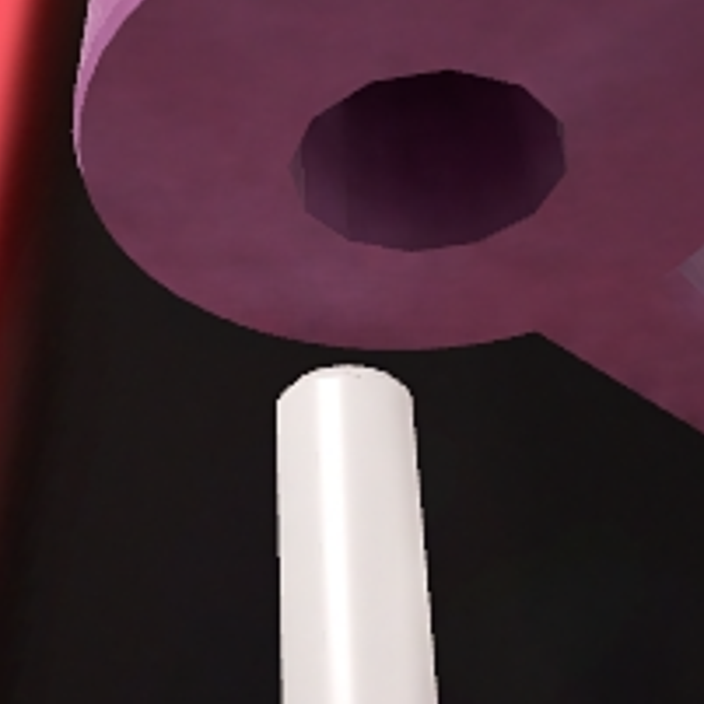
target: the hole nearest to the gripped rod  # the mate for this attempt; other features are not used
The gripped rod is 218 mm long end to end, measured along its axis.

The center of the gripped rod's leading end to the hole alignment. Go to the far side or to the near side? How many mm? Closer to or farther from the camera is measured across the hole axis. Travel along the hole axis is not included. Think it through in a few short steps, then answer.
Leading end at (343, 382), hole at (428, 169)
Gap along the axis ≈ 3.2 mm
Pushed straight in, it lands at (339, 306)
Its miss has a component of 129.2 px to the far side
Scale that way ≈ 17.42 px/mm
Offset = 129.2 / 17.42 = 7.4 mm
Answer: near side, 7.4 mm
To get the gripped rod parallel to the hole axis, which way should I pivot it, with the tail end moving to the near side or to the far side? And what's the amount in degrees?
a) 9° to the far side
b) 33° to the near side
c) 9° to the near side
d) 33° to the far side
c
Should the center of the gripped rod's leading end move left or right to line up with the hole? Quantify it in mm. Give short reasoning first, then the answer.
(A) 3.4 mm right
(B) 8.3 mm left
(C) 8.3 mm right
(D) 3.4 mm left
Leading end at (343, 382), hole at (428, 169)
Gap along the axis ≈ 3.2 mm
Pushed straight in, it lands at (339, 306)
Its miss has a component of 98.8 px left
Scale that way ≈ 29.34 px/mm
Offset = 98.8 / 29.34 = 3.4 mm
Answer: A
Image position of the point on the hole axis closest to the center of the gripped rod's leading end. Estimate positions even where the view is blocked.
(438, 251)
